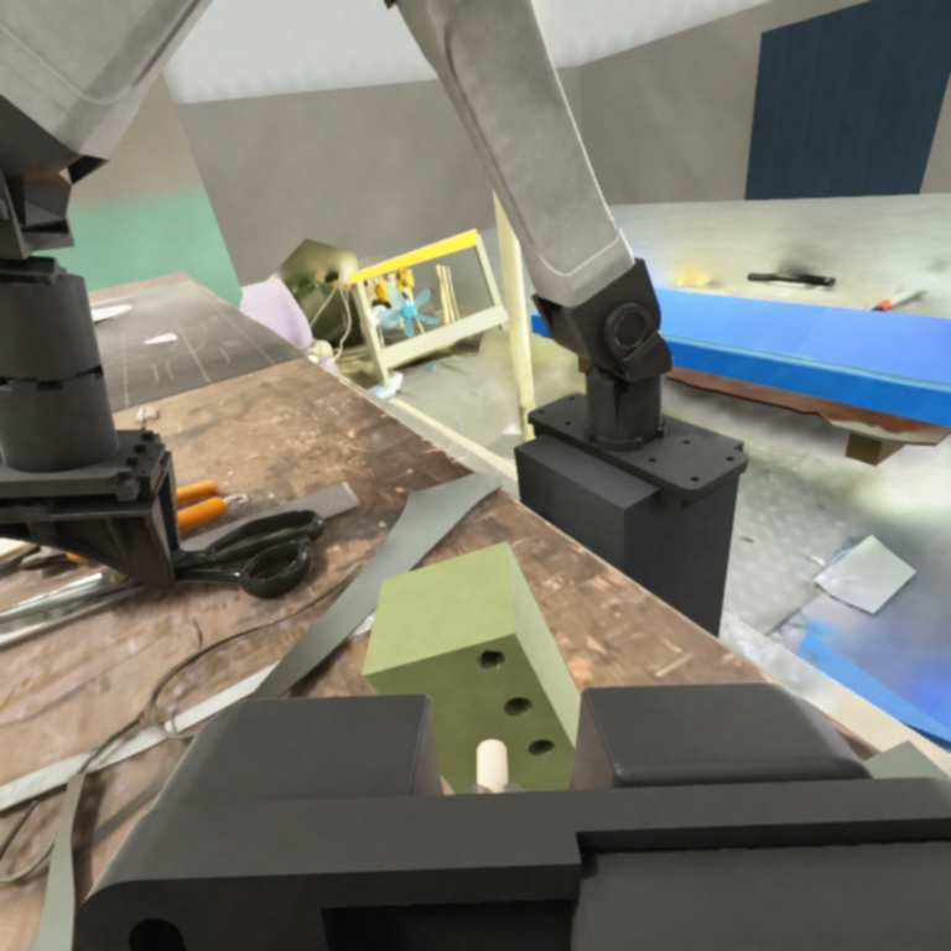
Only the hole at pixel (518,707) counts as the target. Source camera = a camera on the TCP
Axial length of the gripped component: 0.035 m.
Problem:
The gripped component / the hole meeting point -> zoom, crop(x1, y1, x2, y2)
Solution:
crop(400, 650, 560, 810)
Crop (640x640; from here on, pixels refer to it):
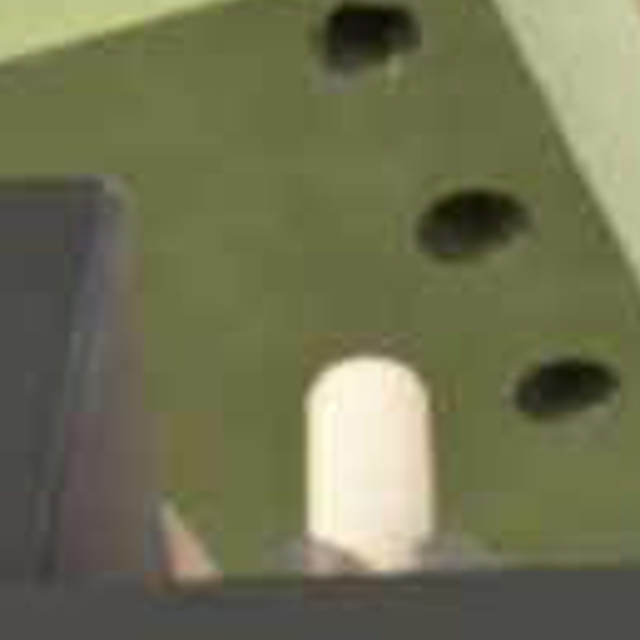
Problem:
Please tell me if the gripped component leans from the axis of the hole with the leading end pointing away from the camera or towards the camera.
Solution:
Towards
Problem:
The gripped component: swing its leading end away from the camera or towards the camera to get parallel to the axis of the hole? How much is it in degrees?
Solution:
13 degrees away
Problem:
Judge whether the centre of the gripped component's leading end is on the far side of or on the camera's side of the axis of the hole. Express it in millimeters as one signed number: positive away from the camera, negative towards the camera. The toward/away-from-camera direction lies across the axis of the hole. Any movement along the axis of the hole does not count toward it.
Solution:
-5.5
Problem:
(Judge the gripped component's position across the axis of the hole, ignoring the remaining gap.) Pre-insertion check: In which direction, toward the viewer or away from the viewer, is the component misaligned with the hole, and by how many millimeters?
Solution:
Toward the viewer, 5.5 mm
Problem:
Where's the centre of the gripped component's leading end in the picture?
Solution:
(367, 373)
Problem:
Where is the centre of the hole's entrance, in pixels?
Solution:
(474, 228)
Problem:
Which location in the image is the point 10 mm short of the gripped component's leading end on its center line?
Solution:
(370, 529)
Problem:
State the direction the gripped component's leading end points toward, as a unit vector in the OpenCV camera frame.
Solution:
[0.00, -0.69, 0.73]
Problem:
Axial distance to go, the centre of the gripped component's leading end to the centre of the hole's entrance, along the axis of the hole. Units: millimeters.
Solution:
15.1 mm
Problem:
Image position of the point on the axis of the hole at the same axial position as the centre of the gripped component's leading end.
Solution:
(488, 414)
